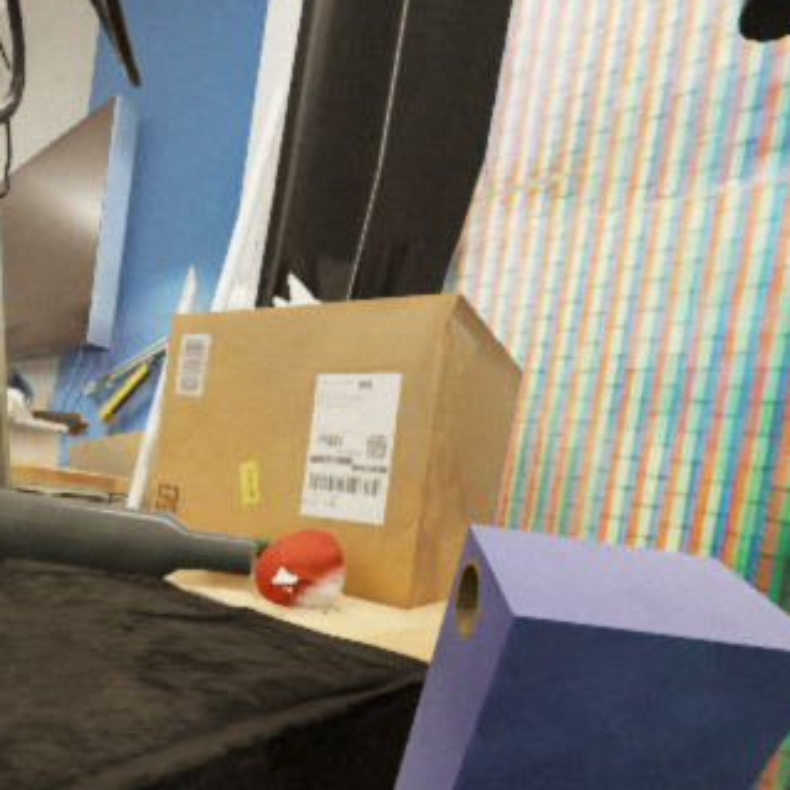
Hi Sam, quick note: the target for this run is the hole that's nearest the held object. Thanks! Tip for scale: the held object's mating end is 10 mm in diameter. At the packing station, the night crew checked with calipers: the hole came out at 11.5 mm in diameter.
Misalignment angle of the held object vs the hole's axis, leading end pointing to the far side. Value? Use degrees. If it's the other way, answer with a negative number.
-0.9

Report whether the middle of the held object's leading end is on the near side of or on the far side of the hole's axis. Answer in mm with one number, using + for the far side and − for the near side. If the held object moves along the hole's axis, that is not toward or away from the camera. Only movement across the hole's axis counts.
-8.2

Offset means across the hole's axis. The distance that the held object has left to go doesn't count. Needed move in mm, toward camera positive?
-8.2 mm

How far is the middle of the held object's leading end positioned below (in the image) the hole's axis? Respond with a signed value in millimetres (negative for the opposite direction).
-2.0

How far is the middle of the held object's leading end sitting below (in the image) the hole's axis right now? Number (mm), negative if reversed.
-2.0
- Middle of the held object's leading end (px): (253, 557)
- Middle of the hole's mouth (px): (466, 597)
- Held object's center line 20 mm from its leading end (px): (120, 539)
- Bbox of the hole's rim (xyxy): [456, 564, 478, 631]
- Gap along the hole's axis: 36.4 mm
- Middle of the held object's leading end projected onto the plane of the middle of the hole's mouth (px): (484, 587)
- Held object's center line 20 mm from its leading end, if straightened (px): (119, 539)
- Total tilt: 1.0 degrees
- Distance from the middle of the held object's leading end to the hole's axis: 8.4 mm
